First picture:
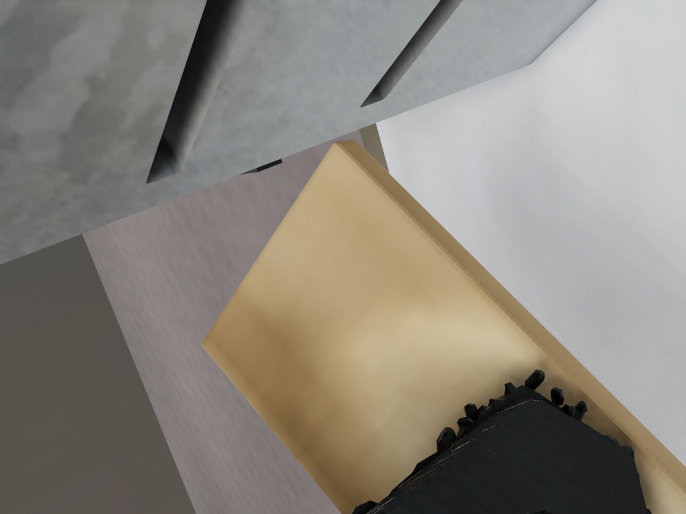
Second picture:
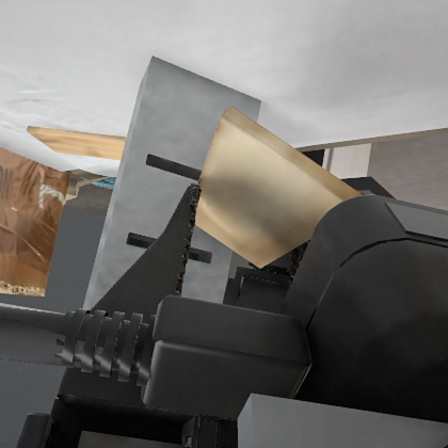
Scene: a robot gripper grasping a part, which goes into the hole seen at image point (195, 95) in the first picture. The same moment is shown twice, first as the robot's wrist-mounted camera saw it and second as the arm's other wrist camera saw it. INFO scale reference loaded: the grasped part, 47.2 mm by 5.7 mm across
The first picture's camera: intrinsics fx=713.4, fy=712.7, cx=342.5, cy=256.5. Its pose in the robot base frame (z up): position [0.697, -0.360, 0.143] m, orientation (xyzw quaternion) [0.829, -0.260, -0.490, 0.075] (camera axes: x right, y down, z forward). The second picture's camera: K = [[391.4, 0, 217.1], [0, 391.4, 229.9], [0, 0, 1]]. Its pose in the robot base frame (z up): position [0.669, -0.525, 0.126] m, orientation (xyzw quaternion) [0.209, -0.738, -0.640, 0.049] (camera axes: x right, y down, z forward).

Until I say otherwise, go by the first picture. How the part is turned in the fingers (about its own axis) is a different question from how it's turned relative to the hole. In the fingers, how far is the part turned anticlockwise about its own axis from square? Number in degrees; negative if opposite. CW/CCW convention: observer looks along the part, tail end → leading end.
-23.2

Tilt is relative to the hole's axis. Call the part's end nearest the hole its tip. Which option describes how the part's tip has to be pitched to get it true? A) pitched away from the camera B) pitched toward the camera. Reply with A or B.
B

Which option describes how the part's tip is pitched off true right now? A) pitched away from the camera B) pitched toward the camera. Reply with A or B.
A

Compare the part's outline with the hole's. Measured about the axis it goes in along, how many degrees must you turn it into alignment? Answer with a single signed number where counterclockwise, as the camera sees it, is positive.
+23.2 degrees

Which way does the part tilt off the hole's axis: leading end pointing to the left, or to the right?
Left

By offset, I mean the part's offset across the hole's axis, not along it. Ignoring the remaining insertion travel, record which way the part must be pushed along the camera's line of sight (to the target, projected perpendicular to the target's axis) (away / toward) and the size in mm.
Toward, 25 mm

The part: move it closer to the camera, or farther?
Closer
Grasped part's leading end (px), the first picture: (269, 249)
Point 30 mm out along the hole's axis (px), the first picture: (309, 292)
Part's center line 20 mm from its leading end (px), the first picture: (352, 340)
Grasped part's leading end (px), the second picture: (225, 239)
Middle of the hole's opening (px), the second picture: (171, 248)
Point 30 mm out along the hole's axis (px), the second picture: (187, 245)
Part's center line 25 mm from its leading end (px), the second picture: (236, 226)
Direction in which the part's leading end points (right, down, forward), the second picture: [-0.18, 0.26, 0.95]
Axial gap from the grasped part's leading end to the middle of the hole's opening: 18 mm
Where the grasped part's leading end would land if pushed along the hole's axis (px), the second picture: (213, 241)
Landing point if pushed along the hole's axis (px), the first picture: (216, 156)
